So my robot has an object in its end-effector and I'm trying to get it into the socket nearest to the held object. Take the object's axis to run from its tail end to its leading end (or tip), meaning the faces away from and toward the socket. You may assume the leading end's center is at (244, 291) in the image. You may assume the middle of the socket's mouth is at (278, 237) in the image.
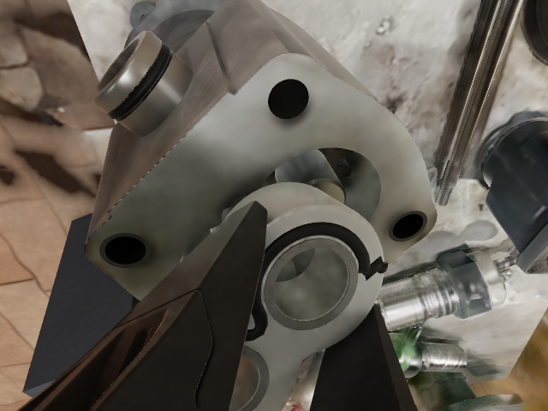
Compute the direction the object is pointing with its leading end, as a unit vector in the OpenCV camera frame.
[-0.31, -0.29, 0.90]
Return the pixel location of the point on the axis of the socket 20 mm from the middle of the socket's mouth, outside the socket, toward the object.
(294, 284)
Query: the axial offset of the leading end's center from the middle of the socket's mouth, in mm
16.2 mm
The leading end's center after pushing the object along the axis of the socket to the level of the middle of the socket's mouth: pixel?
(236, 252)
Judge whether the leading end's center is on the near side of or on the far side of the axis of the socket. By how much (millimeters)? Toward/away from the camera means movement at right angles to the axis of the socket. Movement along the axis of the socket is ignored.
far side, 1.6 mm
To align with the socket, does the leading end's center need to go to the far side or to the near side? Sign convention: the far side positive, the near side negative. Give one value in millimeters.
-1.6
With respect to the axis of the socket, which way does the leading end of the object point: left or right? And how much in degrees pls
left, 9°
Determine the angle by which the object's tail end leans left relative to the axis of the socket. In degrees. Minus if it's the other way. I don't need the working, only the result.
-9
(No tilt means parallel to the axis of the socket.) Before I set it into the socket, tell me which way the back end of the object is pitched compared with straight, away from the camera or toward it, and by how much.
Toward the camera by 19°
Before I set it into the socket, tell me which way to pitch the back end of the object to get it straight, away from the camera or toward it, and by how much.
Away from the camera by 19°
